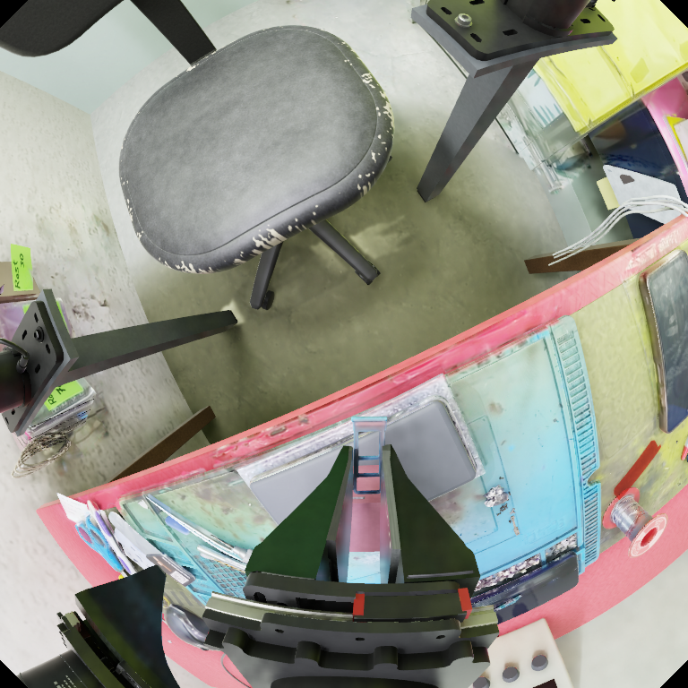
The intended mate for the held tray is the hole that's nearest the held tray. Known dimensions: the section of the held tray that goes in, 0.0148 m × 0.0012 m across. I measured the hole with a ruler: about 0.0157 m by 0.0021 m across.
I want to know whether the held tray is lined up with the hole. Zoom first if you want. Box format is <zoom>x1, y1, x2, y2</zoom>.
<zoom>290, 380, 480, 570</zoom>
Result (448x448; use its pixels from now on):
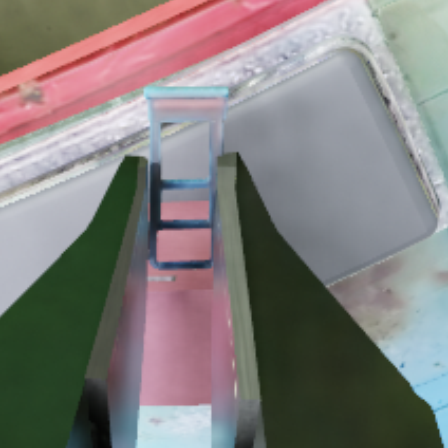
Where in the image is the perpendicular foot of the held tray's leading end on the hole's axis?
(135, 230)
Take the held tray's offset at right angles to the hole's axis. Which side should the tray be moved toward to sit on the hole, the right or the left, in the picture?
left
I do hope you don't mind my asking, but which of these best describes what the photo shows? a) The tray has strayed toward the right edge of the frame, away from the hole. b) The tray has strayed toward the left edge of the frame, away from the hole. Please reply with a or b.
a
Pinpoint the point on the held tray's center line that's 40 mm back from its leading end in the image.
(186, 98)
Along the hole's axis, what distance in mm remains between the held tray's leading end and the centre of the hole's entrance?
14.7 mm
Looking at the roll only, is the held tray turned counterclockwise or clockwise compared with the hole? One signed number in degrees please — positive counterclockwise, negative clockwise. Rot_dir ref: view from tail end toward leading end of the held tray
+3
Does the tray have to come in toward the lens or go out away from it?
out
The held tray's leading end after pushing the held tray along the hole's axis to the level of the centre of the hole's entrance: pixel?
(185, 319)
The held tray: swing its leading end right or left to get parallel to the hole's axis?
Right
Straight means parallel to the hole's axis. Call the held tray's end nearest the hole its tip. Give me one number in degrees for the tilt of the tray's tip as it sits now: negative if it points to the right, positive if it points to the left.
+4°
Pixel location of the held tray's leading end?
(182, 268)
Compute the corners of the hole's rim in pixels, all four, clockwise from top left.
(108, 276), (172, 276), (171, 281), (107, 281)
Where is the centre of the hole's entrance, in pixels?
(139, 279)
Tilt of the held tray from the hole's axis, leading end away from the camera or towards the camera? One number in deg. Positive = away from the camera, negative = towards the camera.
-3
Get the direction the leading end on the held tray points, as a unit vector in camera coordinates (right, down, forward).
[0.01, 0.99, 0.11]
